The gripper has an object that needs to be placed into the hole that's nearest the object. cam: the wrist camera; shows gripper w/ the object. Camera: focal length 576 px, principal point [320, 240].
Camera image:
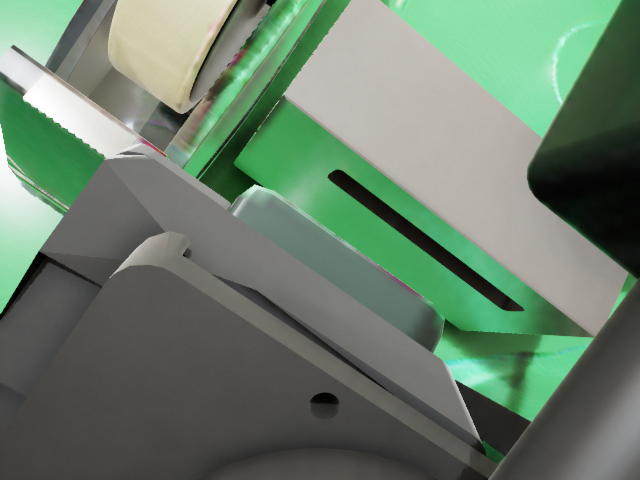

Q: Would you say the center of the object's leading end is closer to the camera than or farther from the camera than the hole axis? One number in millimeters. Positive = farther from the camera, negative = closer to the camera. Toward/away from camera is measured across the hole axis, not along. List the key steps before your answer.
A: Leading end at [353, 250], hole at [427, 244]
Gap along the axis ≈ 18.9 mm
Pushed straight in, it lands at [381, 203]
Its miss has a component of 12.8 px closer to the camera
Scale that way ≈ 1.09 px/mm
Offset = 12.8 / 1.09 = 11.7 mm
So: -11.7

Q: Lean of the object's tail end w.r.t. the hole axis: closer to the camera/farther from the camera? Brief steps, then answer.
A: If it were straight, the object would be seen about 73° from end-on
It's seen about 72° from end-on
Its tail end leans 73 - 72 = 1° closer to the camera, so its leading end points farther from the camera
So: closer
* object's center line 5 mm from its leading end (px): [345, 263]
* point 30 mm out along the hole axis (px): [385, 318]
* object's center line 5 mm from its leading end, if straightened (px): [345, 262]
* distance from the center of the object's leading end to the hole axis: 23.4 mm
